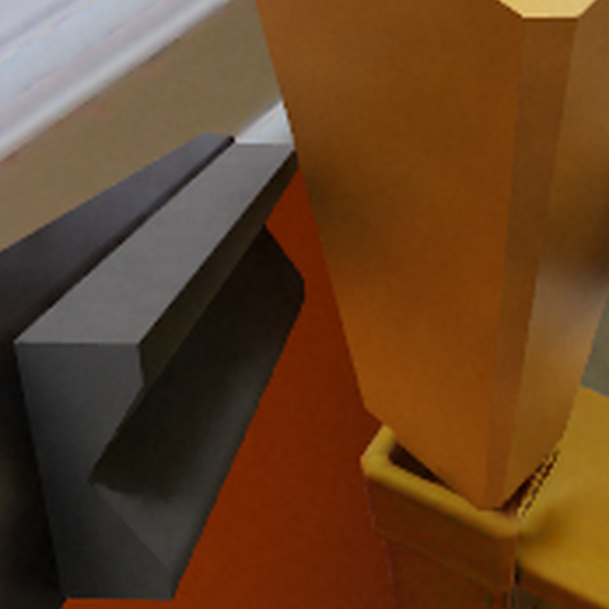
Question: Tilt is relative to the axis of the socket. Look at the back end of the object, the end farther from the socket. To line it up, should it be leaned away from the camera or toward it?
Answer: Away
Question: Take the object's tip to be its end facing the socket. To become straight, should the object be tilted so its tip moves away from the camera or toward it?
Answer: It should be tilted so its tip moves toward the camera.
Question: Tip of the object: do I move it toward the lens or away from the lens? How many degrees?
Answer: Toward the lens, 14°
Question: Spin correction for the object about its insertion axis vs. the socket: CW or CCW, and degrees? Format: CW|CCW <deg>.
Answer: CCW 13
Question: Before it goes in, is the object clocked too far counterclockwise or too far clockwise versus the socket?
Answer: clockwise
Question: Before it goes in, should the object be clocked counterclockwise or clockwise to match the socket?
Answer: counterclockwise
